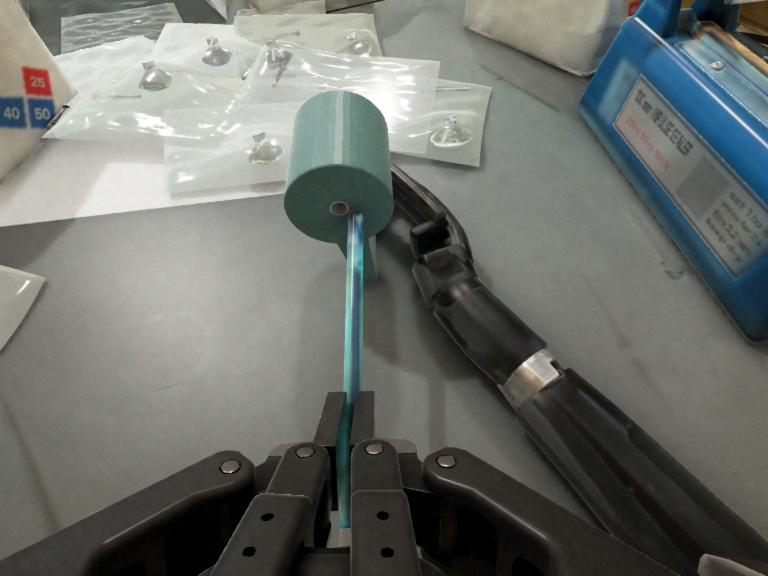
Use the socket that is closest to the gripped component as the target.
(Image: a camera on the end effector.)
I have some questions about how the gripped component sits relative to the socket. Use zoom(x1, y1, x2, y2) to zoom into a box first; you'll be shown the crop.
zoom(290, 160, 390, 260)
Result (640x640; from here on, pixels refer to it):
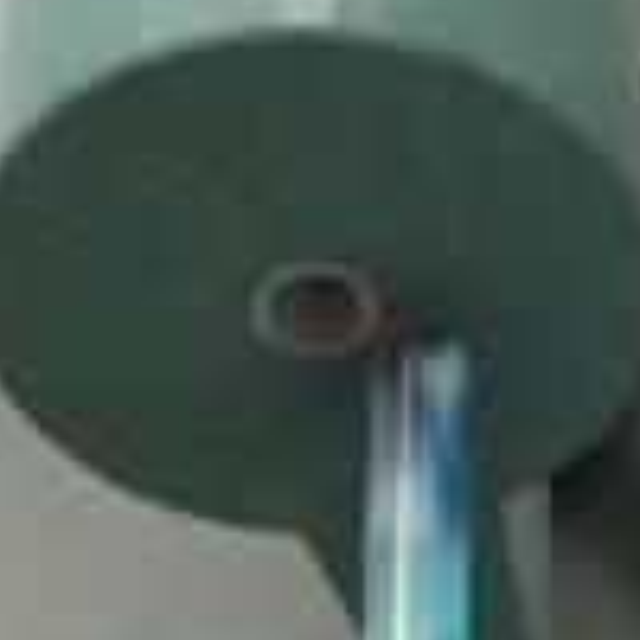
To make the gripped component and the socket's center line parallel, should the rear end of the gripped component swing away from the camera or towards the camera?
Towards
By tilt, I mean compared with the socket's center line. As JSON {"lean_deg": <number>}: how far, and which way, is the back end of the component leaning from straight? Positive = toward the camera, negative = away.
{"lean_deg": -5}
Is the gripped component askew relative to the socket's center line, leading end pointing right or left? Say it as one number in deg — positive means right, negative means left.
1
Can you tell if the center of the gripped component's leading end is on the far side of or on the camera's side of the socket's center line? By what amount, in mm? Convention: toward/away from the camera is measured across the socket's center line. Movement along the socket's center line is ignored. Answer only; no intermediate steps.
Far side, 0.8 mm
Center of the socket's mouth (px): (315, 311)
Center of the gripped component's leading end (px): (420, 350)
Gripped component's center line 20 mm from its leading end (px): (417, 568)
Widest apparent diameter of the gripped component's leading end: 92 px
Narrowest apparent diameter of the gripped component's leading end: 59 px
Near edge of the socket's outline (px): (314, 270)
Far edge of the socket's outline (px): (315, 350)
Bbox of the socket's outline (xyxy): [260, 270, 370, 350]
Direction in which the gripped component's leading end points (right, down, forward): [-0.02, -0.86, 0.51]
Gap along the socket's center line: 3.1 mm
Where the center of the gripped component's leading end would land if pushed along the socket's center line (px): (420, 321)
